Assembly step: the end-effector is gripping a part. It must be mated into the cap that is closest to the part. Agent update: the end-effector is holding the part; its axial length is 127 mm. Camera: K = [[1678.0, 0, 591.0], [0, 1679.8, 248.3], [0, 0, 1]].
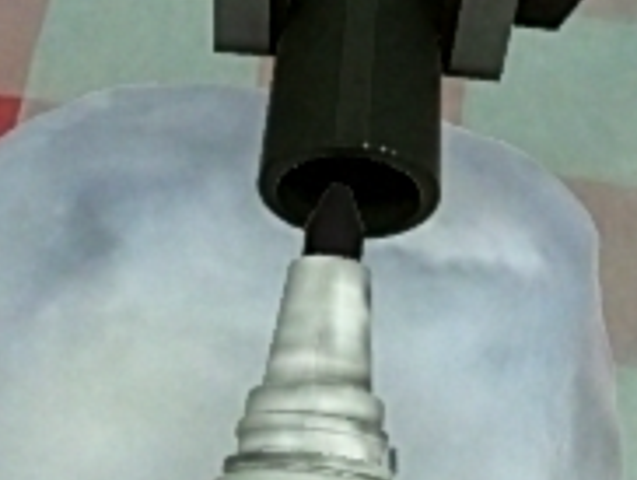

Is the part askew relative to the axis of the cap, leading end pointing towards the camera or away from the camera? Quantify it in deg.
11 deg towards
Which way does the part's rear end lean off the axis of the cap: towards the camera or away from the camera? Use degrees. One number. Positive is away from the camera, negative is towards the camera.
11
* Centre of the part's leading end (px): [339, 185]
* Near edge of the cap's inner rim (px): [352, 157]
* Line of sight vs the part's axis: 70 deg
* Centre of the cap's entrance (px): [349, 195]
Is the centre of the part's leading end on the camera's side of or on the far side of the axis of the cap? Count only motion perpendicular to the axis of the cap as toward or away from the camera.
Camera's side
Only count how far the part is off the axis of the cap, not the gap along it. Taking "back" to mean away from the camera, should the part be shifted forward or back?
back
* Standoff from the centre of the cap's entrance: 1.1 mm
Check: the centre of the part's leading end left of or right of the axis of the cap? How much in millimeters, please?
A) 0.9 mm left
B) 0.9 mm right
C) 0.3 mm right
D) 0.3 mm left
A
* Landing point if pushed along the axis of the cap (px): [340, 174]
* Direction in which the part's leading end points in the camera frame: [0.05, -0.95, 0.32]
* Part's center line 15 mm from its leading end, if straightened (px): [328, 339]
